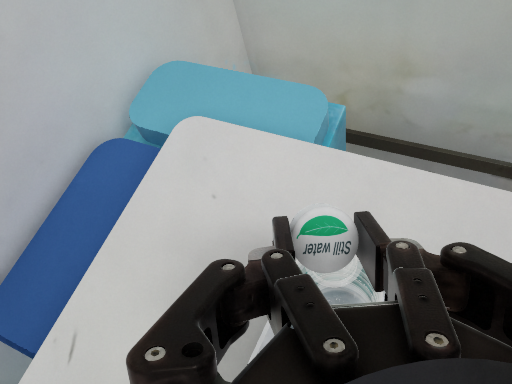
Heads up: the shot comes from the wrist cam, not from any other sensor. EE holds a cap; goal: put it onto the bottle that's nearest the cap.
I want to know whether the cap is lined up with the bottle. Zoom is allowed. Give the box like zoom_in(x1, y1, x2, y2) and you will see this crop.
zoom_in(270, 180, 410, 320)
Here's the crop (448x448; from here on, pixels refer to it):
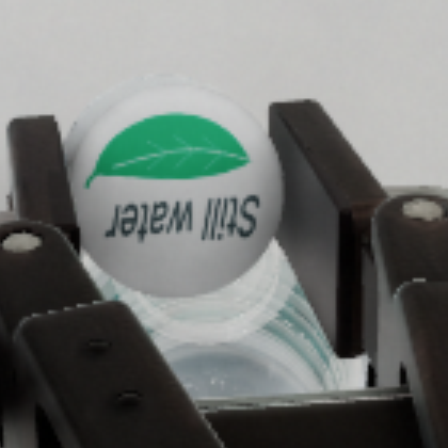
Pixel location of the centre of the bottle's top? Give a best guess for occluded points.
[199, 213]
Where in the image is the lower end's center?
[161, 178]
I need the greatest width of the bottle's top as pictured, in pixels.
162
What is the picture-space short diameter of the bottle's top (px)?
148
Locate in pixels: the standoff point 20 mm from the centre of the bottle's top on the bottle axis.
[195, 163]
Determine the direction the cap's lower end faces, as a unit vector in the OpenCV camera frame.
[0.01, -0.02, 1.00]
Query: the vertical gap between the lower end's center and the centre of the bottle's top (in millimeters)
10.0
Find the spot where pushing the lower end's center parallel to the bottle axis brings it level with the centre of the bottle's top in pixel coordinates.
[164, 203]
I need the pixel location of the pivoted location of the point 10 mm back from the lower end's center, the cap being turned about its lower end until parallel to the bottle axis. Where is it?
[158, 152]
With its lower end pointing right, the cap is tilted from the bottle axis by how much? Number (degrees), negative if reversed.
-8
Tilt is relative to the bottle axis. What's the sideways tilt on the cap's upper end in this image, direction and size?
Right, 8°
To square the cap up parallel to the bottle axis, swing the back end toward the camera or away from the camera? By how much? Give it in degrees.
31° away
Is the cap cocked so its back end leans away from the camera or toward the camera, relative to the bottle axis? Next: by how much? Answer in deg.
31° toward
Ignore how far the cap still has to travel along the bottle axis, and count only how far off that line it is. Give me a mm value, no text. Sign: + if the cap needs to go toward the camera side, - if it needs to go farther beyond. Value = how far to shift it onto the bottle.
2.2
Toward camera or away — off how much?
2.2 mm away from the camera.
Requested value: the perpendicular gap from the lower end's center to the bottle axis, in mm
5.8
